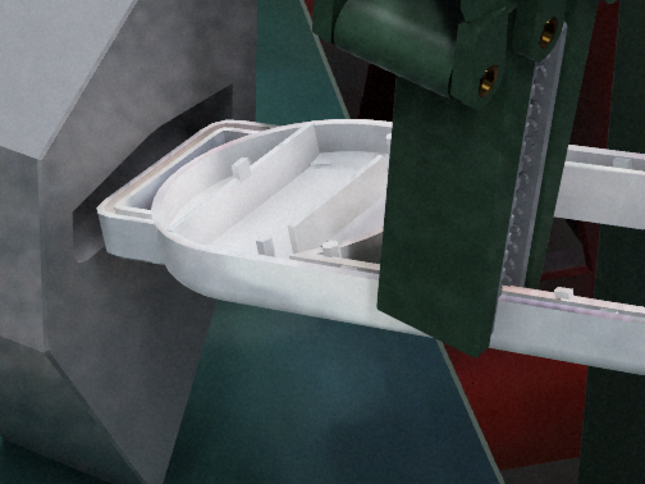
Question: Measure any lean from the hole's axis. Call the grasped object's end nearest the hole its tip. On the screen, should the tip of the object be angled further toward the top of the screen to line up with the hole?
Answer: Yes
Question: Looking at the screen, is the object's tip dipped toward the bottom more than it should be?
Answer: Yes
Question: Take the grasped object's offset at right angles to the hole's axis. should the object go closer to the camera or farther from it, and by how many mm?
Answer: farther from the camera, 6.4 mm
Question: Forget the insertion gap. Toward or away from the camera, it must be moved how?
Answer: Away from the camera
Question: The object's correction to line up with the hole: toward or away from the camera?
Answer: Away
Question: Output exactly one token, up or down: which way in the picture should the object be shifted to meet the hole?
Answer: up
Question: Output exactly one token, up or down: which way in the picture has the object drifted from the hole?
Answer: down
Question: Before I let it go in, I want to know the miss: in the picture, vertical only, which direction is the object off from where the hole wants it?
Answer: Down
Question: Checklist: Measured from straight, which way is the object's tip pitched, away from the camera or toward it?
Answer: The tip is pitched 11° away from the camera.
